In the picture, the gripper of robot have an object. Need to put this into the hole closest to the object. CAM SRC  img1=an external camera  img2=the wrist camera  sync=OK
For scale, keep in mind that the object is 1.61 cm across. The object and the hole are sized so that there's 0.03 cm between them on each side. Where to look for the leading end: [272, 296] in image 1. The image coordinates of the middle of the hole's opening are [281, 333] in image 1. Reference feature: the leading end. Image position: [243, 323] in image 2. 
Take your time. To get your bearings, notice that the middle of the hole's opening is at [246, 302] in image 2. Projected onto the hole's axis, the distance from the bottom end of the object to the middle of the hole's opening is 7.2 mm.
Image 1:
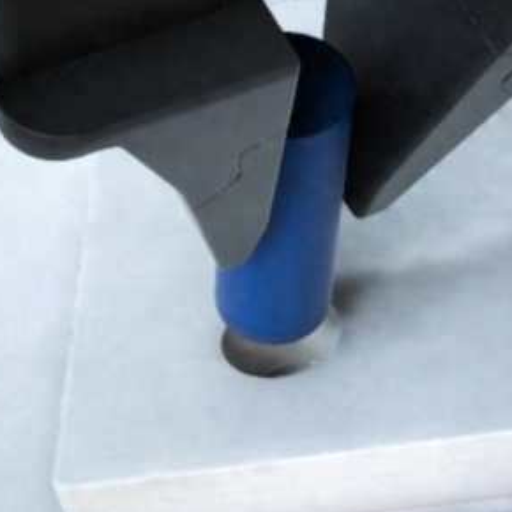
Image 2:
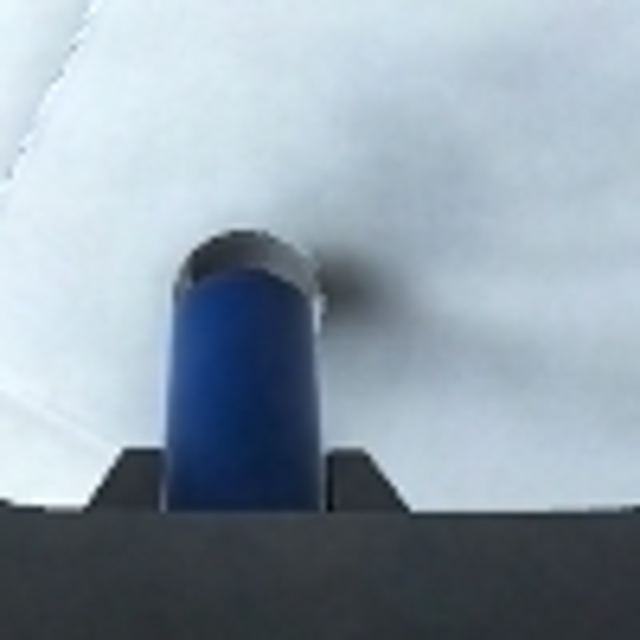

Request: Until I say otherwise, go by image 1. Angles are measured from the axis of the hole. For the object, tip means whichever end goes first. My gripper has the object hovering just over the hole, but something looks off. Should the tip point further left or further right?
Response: Further right.
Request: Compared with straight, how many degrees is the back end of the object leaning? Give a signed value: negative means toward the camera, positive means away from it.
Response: -19°
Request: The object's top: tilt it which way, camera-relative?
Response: Away from the camera.
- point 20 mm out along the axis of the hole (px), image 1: [251, 226]
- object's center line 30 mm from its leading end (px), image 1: [281, 173]
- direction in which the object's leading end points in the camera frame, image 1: [-0.06, 0.56, 0.83]
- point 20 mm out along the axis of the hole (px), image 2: [230, 361]
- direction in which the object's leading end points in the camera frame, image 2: [0.03, -0.57, 0.82]
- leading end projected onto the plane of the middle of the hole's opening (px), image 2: [248, 303]
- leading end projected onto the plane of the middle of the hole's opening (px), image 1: [282, 334]
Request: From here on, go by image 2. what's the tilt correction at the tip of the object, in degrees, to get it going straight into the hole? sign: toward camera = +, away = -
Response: -20°
